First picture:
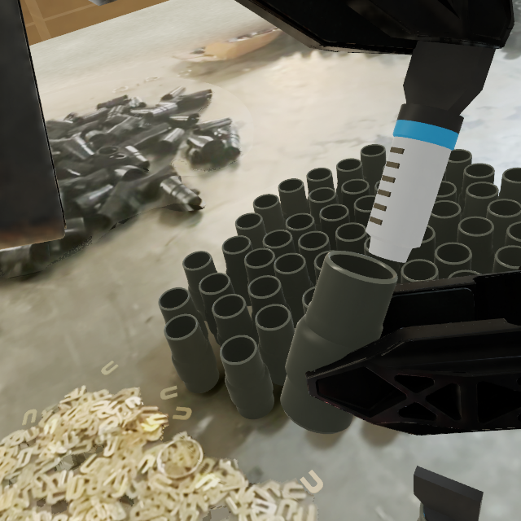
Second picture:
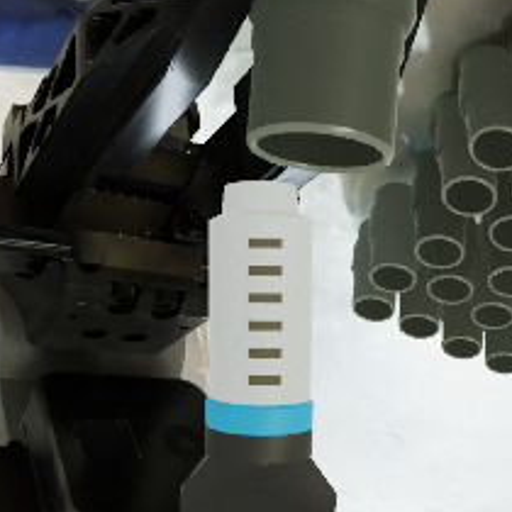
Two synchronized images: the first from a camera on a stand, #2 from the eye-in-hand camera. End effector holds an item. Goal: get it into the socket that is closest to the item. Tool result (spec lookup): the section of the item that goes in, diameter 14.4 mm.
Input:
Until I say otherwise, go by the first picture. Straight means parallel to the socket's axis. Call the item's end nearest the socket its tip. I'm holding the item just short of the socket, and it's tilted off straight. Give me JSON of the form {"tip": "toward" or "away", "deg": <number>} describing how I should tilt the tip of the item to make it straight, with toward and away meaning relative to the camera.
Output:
{"tip": "away", "deg": 7}
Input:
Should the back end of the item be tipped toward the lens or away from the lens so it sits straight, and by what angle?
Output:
Toward the lens, 7°
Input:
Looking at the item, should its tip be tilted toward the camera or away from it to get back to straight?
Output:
away
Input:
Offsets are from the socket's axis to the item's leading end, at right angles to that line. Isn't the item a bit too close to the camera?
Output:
Yes
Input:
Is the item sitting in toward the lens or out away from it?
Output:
in
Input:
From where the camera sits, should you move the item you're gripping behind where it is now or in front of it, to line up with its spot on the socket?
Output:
Behind
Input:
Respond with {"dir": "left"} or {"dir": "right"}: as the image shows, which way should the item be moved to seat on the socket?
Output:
{"dir": "left"}
